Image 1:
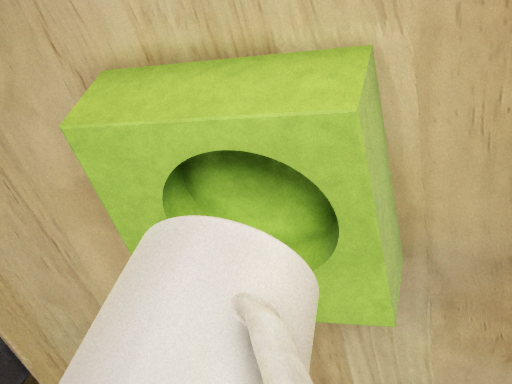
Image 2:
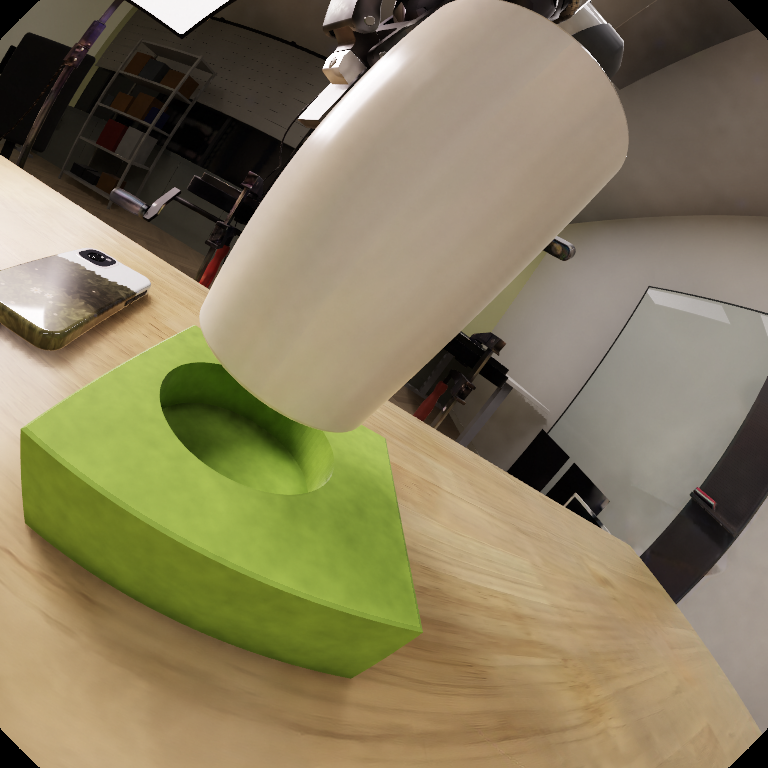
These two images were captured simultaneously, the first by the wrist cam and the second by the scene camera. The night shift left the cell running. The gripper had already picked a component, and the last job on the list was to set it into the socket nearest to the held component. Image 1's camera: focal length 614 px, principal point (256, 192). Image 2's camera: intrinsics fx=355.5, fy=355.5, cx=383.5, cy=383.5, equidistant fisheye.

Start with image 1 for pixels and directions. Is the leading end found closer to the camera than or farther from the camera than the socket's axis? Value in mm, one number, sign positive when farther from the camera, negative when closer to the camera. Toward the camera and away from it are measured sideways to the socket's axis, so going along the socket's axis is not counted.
0.0

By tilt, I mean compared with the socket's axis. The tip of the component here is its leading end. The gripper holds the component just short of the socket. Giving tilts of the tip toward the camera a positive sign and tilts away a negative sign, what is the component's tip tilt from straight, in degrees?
+6°

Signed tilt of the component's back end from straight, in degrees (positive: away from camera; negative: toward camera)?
+6°

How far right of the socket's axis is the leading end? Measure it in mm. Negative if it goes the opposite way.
-0.3
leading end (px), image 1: (229, 271)
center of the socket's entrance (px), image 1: (248, 220)
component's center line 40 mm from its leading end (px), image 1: (194, 371)
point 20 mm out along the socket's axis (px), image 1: (234, 258)
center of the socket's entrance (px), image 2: (251, 419)
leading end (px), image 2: (284, 361)
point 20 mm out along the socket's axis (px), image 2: (275, 376)
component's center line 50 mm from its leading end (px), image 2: (377, 245)
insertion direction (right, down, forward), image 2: [-0.56, 0.79, 0.24]
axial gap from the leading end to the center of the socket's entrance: 26.7 mm
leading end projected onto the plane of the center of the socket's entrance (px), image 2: (251, 419)
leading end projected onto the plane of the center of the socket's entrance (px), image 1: (247, 220)

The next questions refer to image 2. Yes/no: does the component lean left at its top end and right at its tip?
no

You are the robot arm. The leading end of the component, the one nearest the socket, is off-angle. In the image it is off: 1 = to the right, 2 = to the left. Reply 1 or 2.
2
